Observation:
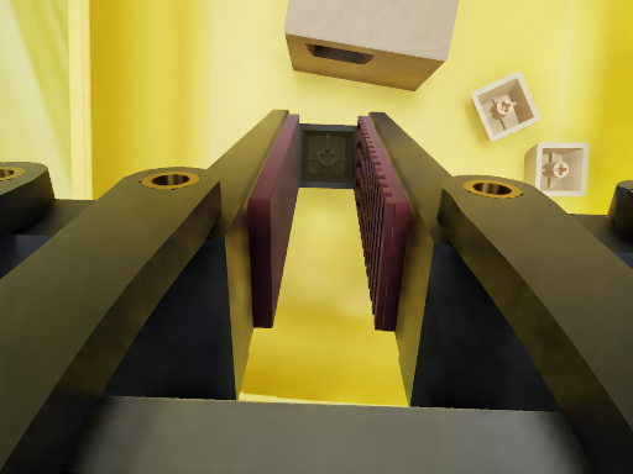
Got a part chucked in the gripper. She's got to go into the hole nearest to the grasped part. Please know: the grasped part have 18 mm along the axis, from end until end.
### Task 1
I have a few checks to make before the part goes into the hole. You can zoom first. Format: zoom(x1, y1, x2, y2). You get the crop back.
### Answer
zoom(210, 0, 460, 250)
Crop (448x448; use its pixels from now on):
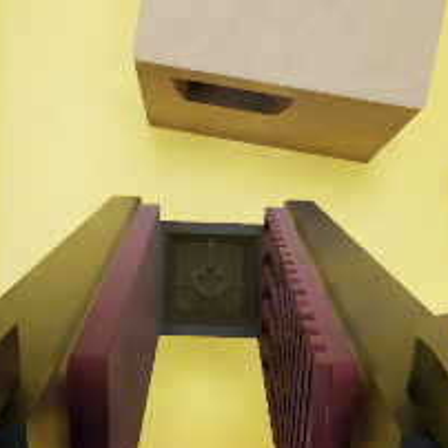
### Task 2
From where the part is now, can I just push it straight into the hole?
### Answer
No. Tilt the part's tail end 8° to the left and 5° away from the viewer, pivoting on its leading end. Move the part 1 mm away from the viewer. Then slide it straight in.
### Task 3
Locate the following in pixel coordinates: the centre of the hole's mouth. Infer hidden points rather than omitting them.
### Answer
(231, 98)
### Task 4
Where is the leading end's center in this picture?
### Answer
(211, 227)
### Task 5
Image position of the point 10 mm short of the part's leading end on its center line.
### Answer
(209, 288)
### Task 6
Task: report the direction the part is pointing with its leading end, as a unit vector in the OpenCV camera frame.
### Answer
[0.03, -1.00, -0.03]
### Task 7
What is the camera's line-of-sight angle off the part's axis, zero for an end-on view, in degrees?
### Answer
78°
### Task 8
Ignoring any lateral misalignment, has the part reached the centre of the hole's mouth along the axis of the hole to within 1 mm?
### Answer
No
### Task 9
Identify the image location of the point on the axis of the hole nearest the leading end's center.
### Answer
(209, 227)
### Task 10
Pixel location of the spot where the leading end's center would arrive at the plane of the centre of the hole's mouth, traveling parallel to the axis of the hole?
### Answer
(233, 97)
